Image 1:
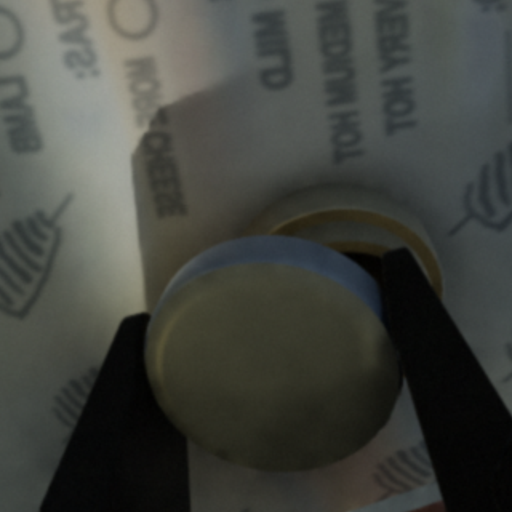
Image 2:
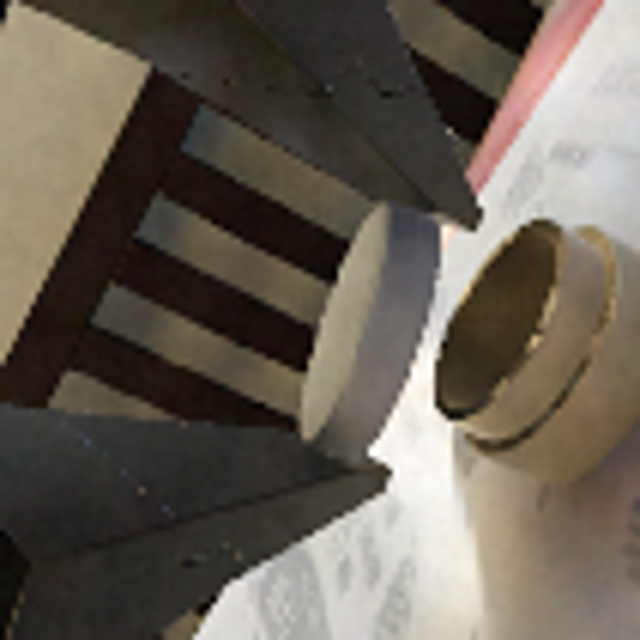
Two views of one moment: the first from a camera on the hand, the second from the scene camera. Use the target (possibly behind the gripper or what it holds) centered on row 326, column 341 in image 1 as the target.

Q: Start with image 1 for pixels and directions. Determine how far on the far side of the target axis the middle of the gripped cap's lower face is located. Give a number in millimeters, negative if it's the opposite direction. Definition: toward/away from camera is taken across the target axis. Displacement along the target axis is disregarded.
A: -5
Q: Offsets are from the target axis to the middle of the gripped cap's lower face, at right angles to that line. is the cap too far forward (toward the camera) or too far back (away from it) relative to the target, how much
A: too far forward, 5 mm
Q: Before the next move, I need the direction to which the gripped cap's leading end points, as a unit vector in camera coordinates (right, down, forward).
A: [0.14, -0.53, 0.84]
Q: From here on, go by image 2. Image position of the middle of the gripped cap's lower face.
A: (391, 338)
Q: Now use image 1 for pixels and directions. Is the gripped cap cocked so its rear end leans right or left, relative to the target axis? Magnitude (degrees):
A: Left, 9°
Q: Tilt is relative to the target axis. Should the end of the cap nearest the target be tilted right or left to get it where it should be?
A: left
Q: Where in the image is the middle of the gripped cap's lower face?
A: (276, 346)
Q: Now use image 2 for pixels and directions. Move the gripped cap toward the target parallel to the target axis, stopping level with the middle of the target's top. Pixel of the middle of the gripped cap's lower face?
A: (447, 367)
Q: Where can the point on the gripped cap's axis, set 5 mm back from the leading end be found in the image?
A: (361, 328)
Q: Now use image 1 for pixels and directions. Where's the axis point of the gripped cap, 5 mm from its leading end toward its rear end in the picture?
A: (272, 364)
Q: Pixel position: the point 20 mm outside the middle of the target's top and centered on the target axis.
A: (357, 402)
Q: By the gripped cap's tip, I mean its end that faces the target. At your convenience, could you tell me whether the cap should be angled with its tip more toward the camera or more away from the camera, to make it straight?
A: Toward
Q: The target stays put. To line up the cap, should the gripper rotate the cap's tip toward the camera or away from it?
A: Rotate the tip 4° toward the camera.
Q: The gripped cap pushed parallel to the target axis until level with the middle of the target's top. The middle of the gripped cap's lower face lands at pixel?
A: (273, 310)
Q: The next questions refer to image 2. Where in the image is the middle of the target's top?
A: (493, 318)
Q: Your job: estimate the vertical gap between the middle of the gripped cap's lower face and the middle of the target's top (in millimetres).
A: 11 mm
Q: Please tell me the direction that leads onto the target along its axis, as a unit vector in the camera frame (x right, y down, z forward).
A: [0.85, 0.43, 0.29]
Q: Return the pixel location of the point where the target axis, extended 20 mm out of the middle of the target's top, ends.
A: (381, 257)
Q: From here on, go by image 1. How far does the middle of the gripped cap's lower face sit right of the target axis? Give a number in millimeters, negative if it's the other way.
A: -11
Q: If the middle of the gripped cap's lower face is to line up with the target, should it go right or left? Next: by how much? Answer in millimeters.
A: Right, 11 mm
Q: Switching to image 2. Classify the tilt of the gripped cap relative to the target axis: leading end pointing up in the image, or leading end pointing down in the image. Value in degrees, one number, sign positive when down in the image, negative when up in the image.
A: -8
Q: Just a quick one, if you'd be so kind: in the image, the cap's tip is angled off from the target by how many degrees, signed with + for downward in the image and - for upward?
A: -8°
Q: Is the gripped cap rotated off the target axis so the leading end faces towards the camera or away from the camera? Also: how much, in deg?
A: Towards, 6°
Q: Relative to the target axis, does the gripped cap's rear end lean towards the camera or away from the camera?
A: Away
